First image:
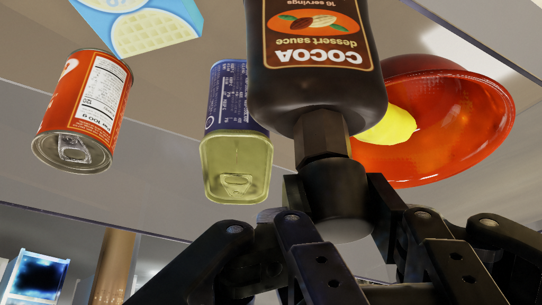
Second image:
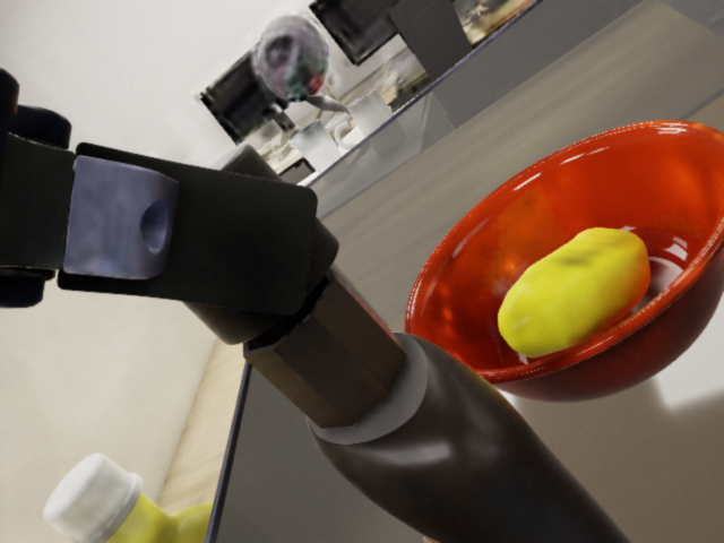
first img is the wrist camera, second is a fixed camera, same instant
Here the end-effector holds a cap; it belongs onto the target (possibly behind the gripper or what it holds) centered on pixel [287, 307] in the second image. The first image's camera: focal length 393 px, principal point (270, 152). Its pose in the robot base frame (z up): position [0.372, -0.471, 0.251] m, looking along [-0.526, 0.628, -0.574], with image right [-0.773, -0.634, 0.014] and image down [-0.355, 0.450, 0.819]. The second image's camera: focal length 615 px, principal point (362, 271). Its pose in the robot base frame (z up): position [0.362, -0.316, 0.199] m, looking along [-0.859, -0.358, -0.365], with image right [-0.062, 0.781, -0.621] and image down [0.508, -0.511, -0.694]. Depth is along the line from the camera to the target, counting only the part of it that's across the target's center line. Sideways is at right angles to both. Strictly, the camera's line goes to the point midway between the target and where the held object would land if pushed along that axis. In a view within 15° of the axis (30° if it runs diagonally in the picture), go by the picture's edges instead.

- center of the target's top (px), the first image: (324, 168)
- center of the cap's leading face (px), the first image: (330, 175)
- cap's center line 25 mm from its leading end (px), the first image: (337, 229)
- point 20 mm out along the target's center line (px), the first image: (329, 209)
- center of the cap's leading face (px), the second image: (281, 290)
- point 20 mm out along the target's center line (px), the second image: (215, 235)
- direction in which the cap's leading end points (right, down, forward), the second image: [0.61, 0.72, 0.34]
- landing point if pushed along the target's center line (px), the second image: (289, 299)
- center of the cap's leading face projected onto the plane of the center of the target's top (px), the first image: (329, 170)
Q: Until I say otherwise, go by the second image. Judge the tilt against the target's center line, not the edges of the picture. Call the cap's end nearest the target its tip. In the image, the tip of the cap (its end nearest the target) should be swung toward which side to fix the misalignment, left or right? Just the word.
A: right
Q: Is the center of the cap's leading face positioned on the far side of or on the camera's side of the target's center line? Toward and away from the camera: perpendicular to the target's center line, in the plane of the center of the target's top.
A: far side
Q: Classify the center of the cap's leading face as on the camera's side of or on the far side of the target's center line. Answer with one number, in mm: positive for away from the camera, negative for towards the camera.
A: 2.7
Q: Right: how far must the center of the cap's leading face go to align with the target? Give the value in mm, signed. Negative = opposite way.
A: -1.6
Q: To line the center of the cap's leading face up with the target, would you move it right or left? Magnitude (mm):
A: left, 1.6 mm
